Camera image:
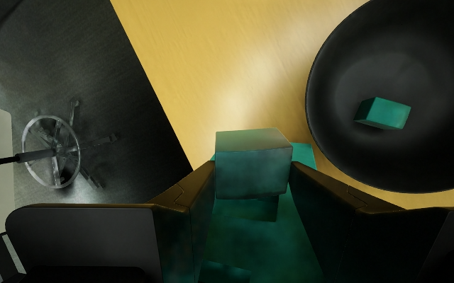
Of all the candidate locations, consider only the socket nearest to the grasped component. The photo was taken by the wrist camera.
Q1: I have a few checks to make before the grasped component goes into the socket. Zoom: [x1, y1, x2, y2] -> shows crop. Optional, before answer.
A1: [190, 120, 340, 270]
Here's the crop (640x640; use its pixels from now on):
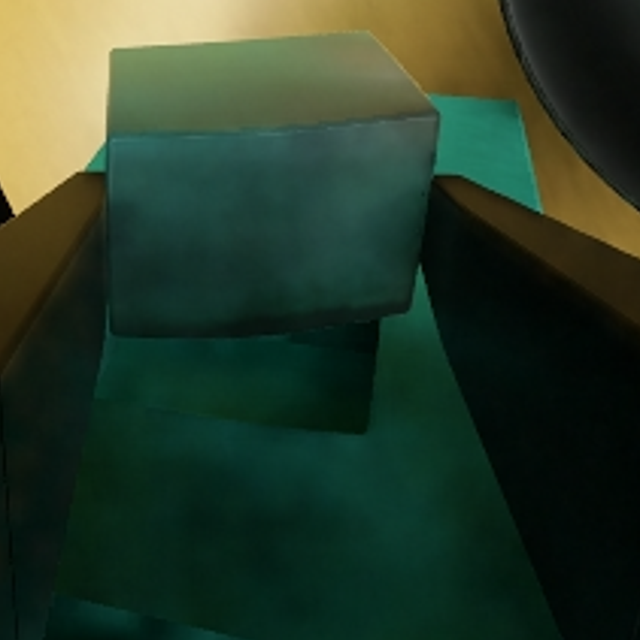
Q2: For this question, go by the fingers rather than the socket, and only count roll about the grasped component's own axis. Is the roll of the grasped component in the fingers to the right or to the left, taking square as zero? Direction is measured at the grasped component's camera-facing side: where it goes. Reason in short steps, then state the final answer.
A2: Across its leading end, its midline runs from (110, 274) to (379, 260)
Square in the fingers, that would run from (110, 268) to (381, 266)
So it's rolled about 4° to the right
Final answer: right
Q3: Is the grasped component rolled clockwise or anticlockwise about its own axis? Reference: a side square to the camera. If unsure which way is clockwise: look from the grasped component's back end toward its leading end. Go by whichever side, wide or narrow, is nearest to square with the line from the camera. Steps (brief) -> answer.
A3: Across its leading end, its midline runs from (110, 274) to (379, 260)
Square to the camera, that would run from (112, 260) to (384, 274)
So it's rolled about 10° anticlockwise
Final answer: anticlockwise
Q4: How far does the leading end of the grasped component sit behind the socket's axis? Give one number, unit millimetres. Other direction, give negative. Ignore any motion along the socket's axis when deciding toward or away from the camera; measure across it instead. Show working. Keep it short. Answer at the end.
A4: Leading end at (246, 267), socket at (226, 326)
Gap along the axis ≈ 14.5 mm
Pushed straight in, it lands at (245, 348)
Its miss has a component of 21.1 px toward the viewer
Scale that way ≈ 4.22 px/mm
Offset = 21.1 / 4.22 = 5.0 mm
Final answer: -5.0
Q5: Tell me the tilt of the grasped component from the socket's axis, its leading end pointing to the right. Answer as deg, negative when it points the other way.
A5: -1
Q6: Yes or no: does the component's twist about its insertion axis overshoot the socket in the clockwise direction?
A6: No
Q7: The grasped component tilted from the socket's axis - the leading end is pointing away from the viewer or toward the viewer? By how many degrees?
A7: 0 degrees
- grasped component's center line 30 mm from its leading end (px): (252, 75)
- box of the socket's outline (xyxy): [41, 241, 384, 446]
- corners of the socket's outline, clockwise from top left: (123, 241), (384, 275), (371, 446), (41, 387)
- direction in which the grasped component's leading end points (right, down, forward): [0.01, 0.92, 0.39]
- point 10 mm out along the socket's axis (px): (226, 273)
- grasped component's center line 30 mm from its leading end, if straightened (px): (248, 75)
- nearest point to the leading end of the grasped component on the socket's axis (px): (226, 247)
